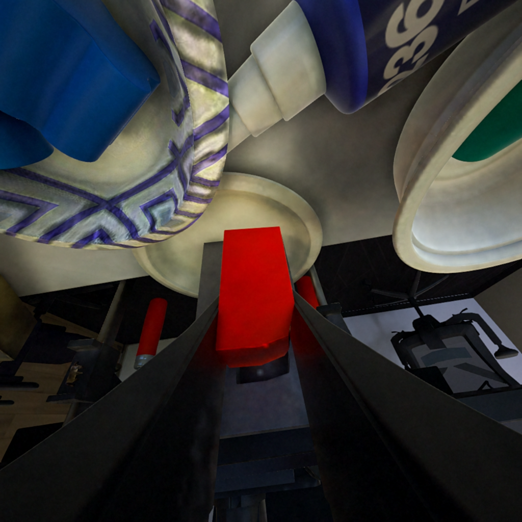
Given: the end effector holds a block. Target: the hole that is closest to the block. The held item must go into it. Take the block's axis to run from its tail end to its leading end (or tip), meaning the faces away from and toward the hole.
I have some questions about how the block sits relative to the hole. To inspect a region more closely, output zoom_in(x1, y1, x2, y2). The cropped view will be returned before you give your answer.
zoom_in(120, 230, 340, 450)
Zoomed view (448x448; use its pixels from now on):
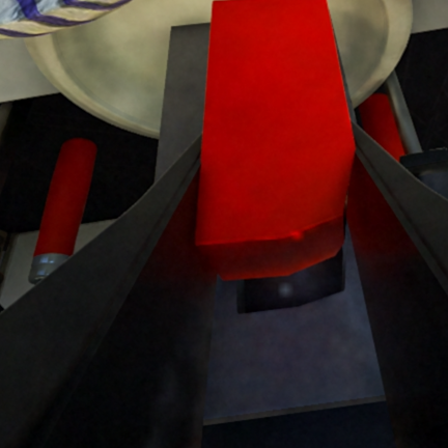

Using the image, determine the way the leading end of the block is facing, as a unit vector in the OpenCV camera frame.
[0.03, 0.63, 0.78]

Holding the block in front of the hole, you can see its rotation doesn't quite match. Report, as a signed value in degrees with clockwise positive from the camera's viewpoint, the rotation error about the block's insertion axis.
+2 degrees

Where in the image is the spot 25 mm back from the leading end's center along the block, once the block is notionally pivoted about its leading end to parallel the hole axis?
[273, 100]

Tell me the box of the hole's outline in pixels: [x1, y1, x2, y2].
[232, 101, 346, 311]

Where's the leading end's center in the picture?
[280, 152]

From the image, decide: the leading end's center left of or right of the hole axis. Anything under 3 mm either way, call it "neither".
neither

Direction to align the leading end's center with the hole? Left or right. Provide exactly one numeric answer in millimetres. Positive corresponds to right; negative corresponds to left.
0.2

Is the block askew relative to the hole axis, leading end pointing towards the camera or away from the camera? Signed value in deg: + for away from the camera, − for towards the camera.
0

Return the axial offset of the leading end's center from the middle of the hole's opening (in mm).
22.0 mm

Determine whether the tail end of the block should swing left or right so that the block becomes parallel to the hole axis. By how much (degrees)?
Left, 1 deg

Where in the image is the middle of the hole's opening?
[286, 190]

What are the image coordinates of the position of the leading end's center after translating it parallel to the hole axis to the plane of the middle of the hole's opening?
[284, 184]

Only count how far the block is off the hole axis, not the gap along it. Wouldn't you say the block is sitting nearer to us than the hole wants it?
No

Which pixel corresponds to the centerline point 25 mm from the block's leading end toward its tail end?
[275, 100]
